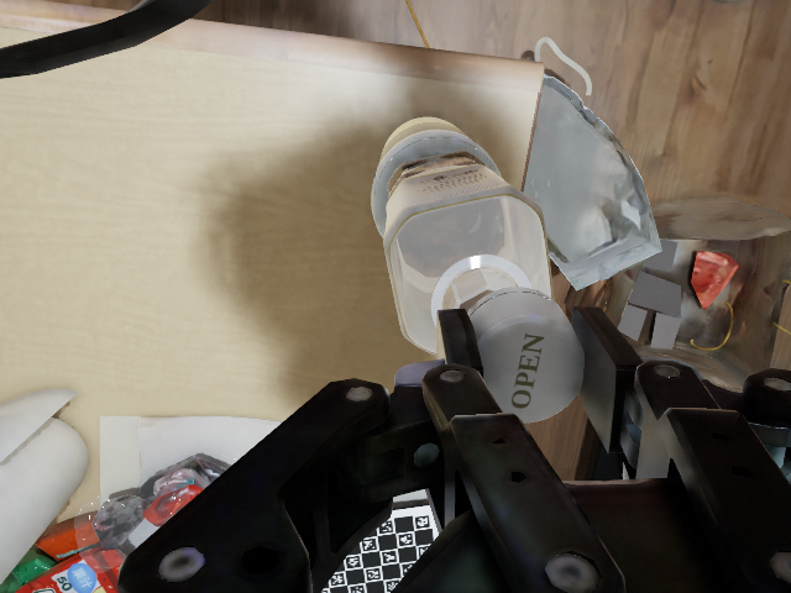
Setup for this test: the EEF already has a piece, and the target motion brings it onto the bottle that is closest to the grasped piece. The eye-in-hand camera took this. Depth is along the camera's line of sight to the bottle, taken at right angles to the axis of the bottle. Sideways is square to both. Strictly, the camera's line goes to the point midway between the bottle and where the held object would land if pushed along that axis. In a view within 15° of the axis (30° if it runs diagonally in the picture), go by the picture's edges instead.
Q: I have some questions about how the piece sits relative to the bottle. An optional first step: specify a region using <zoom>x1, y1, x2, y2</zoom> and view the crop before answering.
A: <zoom>370, 200, 600, 430</zoom>
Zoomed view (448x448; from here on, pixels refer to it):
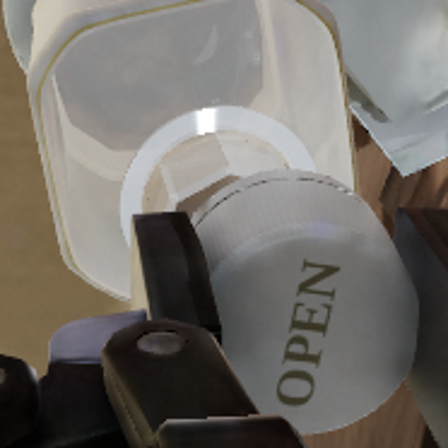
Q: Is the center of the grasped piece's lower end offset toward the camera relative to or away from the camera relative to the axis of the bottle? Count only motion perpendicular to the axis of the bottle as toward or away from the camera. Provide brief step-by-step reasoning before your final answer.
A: Leading end at (280, 272), bottle at (237, 247)
Gap along the axis ≈ 6.5 mm
Pushed straight on, it lands at (272, 256)
Its miss has a component of 21.9 px away from the camera
Scale that way ≈ 6.27 px/mm
Offset = 21.9 / 6.27 = 3.5 mm
=> Away
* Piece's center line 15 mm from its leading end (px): (299, 314)
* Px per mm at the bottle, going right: 6.8
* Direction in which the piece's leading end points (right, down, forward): [0.01, -0.30, 0.95]
